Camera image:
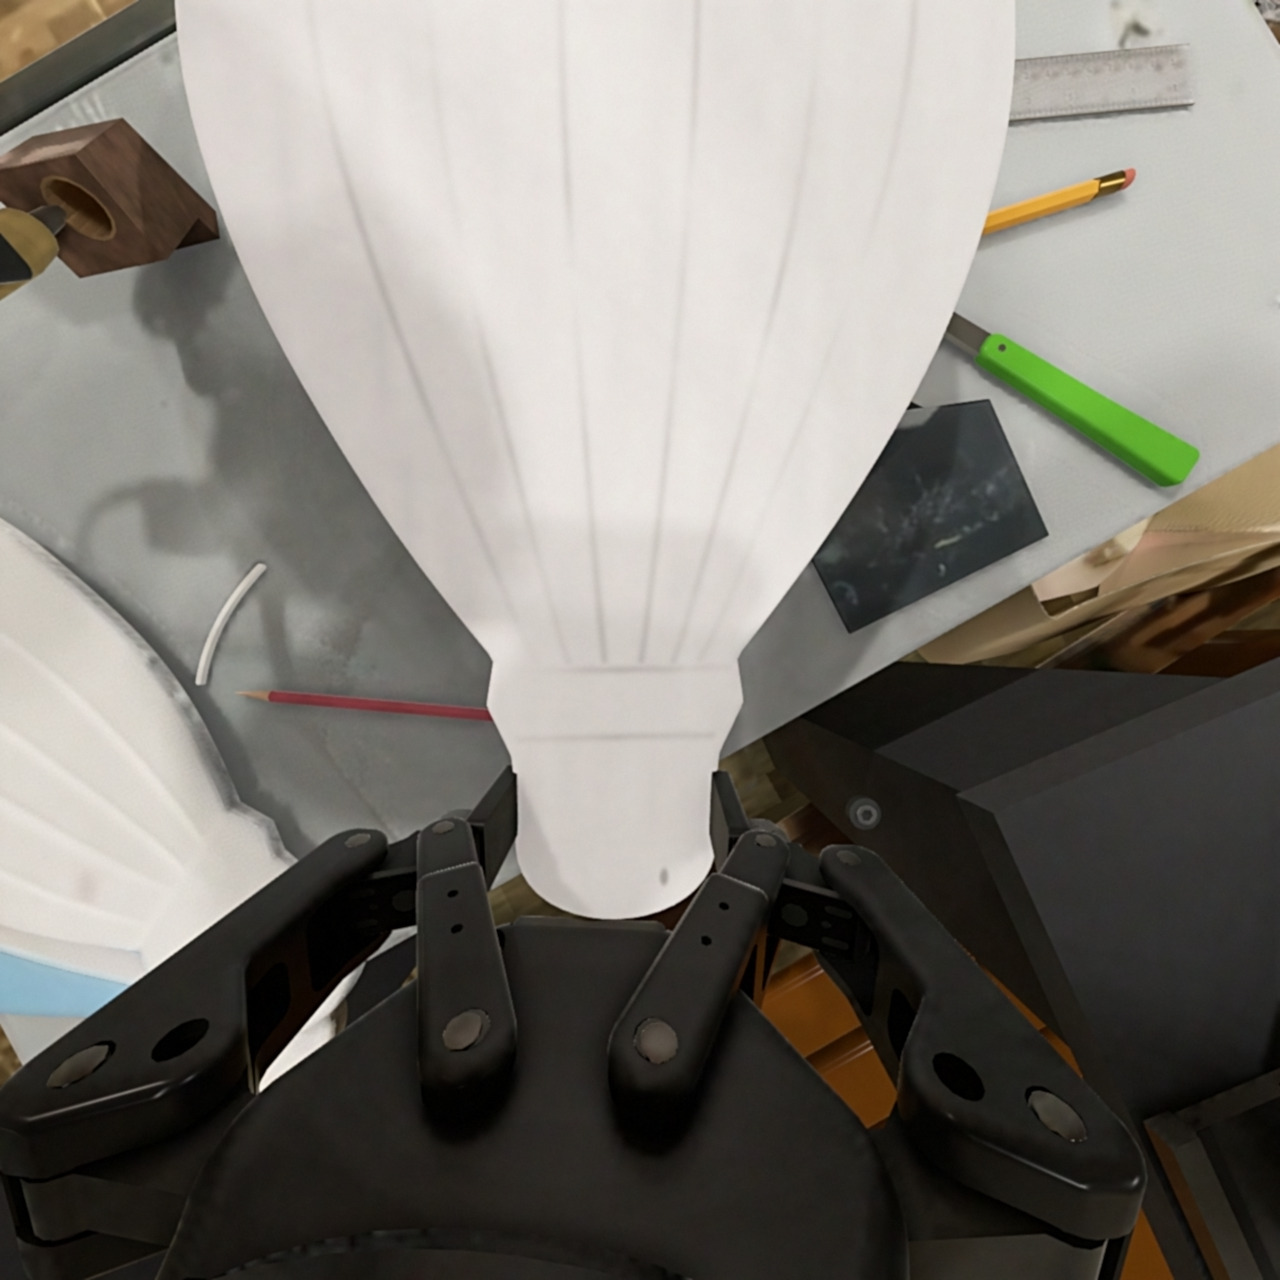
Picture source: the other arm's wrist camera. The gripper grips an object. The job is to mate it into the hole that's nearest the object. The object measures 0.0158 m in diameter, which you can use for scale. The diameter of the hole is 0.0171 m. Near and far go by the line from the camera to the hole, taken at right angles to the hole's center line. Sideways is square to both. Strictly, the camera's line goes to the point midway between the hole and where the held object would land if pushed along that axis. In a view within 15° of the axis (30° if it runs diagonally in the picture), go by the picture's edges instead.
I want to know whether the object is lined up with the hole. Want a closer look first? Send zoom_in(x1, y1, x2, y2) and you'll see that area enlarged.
zoom_in(0, 100, 190, 290)
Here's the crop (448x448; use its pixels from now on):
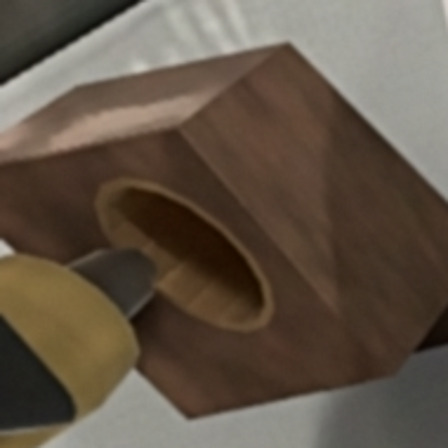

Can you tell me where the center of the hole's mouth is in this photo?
[187, 258]

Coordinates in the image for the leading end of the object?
[143, 261]

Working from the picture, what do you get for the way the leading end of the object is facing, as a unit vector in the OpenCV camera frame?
[-0.07, -0.88, 0.47]

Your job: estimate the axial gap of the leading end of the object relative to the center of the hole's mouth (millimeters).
5.5 mm

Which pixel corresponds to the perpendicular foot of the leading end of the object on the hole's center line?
[174, 270]

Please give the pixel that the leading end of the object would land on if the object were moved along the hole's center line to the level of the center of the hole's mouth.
[157, 249]

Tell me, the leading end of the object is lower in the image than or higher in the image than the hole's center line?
Higher

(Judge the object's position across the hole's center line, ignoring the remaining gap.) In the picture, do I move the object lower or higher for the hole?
Move it lower in the picture.

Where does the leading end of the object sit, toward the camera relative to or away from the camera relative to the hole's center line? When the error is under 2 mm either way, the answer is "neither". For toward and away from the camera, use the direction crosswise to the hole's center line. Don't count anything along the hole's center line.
Away

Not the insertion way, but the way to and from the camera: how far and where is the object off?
2.6 mm too far from the camera

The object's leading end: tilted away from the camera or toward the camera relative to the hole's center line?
Toward
